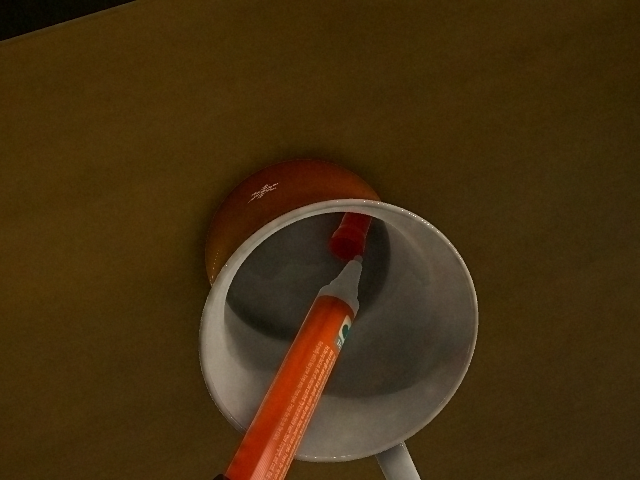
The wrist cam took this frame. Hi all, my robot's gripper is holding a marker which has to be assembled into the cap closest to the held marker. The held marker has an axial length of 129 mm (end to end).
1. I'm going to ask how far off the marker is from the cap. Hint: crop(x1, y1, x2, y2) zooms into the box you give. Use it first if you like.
crop(290, 200, 410, 320)
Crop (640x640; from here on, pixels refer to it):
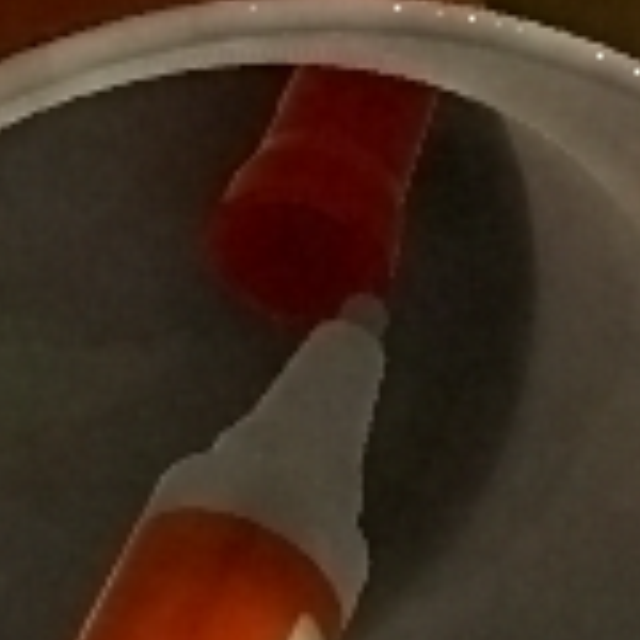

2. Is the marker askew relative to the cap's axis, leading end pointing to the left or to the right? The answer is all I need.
Right

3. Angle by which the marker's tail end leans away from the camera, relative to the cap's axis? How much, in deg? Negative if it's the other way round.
-1

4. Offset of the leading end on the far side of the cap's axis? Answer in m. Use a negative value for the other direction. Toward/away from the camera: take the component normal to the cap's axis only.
-0.0029

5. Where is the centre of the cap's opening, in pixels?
(297, 259)

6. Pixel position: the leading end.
(368, 305)

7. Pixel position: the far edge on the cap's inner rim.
(279, 308)

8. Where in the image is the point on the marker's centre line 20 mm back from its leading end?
(283, 486)

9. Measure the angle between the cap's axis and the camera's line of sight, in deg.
48

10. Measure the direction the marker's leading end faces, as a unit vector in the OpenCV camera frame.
[0.37, -0.64, 0.67]

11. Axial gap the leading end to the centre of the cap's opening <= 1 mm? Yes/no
No

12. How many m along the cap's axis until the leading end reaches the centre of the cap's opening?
0.0044 m

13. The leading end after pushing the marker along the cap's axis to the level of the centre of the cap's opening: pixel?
(383, 266)

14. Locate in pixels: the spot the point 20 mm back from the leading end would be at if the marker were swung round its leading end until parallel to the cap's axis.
(297, 495)
